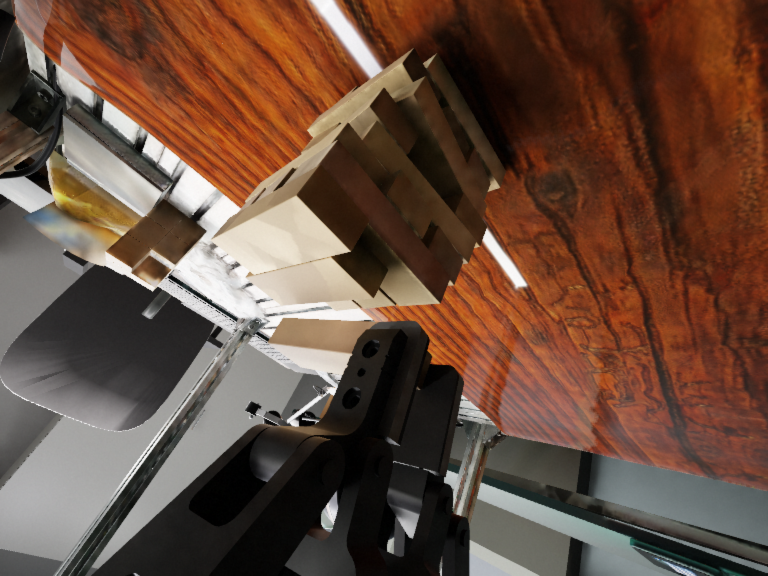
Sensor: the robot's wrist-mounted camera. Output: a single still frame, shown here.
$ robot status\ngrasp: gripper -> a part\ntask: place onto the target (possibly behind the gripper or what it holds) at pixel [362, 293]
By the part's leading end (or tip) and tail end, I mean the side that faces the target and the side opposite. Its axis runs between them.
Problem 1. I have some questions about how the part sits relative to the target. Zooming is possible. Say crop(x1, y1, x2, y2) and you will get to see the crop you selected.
crop(270, 190, 510, 430)
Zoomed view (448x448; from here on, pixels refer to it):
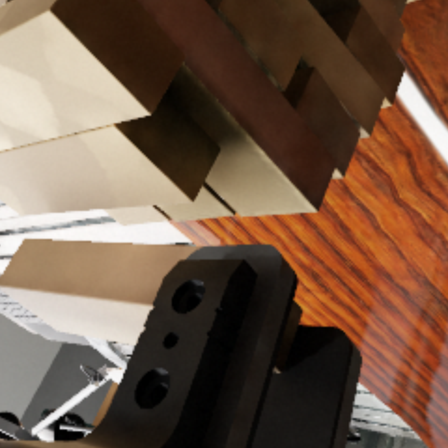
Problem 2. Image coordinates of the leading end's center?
(149, 269)
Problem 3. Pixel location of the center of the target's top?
(172, 192)
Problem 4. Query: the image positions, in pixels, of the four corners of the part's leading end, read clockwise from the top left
(23, 237), (250, 247), (304, 310), (82, 285)
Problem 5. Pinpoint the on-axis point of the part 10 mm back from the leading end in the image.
(131, 306)
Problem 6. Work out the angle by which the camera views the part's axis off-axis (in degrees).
70
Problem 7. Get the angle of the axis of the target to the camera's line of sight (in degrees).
64
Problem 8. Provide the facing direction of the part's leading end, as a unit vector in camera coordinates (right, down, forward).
[0.37, -0.79, 0.49]
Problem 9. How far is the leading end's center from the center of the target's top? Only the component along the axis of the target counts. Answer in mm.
22.5 mm
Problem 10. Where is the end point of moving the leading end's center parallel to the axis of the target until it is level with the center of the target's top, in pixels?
(188, 195)
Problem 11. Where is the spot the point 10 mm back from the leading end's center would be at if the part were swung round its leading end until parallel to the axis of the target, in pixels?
(131, 306)
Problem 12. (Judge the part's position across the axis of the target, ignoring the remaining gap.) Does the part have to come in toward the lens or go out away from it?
out
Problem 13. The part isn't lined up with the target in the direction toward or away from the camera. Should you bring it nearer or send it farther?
Farther
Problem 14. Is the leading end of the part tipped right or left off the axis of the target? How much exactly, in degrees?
1 degree left
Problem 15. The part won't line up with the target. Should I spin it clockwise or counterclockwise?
Spin it 5° counterclockwise.
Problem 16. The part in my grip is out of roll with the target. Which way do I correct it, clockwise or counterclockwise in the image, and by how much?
Counterclockwise, by 5°.
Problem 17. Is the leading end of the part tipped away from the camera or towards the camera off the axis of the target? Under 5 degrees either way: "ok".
ok
